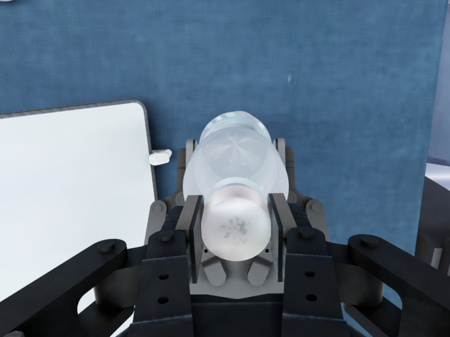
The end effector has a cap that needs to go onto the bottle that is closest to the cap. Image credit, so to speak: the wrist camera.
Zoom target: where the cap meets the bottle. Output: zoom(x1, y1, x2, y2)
zoom(180, 140, 310, 270)
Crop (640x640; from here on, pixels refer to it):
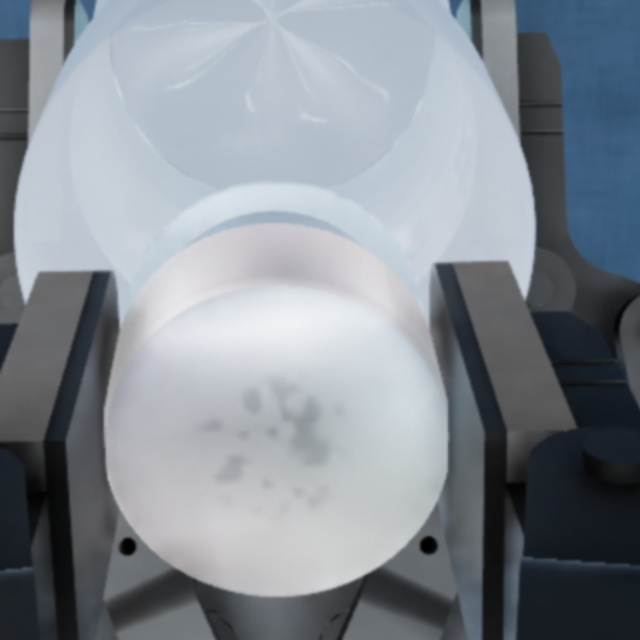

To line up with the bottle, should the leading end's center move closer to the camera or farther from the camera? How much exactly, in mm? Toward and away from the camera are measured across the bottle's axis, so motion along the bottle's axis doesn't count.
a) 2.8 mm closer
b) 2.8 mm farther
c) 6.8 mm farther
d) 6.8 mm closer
b

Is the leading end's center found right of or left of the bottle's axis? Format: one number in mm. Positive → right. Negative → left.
0.0
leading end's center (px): x=274, y=373
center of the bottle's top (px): x=274, y=325
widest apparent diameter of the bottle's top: 302 px
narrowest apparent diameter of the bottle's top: 276 px
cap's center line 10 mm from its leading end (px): x=275, y=421
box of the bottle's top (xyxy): [123, 183, 425, 460]
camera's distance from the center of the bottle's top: 18.0 cm
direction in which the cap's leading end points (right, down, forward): [0.02, -0.29, 0.96]
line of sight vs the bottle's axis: 23 deg
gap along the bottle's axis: 17.9 mm
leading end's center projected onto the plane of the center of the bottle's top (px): x=273, y=300
